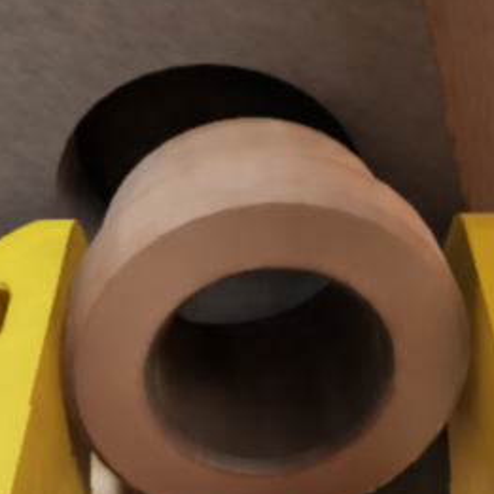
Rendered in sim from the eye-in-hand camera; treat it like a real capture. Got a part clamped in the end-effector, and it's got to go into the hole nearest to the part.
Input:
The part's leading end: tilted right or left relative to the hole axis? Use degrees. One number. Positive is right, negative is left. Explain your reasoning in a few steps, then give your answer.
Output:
Leading end at [247, 250]
20 mm back along its center line: [268, 363]
If it were straight, that would be at [242, 388]
The difference has a component of 23.9 px right
At about 11.61 px/mm, that's 23.9 / 11.61 = 2.1 mm
Its rear end leans asin(2.1 / 20) = 6° that way, so its leading end points left
Final answer: -6

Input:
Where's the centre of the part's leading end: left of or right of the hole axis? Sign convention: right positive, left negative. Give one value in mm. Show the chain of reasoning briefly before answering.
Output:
Leading end at [247, 250], hole at [212, 205]
Gap along the axis ≈ 6.5 mm
Pushed straight in, it lands at [248, 213]
Its miss has a component of 37.0 px right
Scale that way ≈ 9.49 px/mm
Offset = 37.0 / 9.49 = 3.9 mm
Final answer: 3.9

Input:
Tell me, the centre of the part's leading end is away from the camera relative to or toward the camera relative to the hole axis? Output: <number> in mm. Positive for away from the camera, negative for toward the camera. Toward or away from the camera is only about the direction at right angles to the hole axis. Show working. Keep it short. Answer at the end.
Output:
Leading end at [247, 250], hole at [212, 205]
Gap along the axis ≈ 6.5 mm
Pushed straight in, it lands at [248, 213]
Its miss has a component of 6.0 px away from the camera
Scale that way ≈ 7.81 px/mm
Offset = 6.0 / 7.81 = 0.8 mm
Final answer: 0.8

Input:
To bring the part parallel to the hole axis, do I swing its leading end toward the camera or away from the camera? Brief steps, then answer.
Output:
If it were straight, the part would be seen about 37° from end-on
It's seen about 29° from end-on
Its rear end leans 37 - 29 = 8° toward the camera, so its leading end points away from the camera
Final answer: Toward

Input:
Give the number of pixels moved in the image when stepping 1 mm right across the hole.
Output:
9.5

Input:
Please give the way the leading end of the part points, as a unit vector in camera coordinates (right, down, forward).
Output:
[-0.10, -0.50, 0.86]
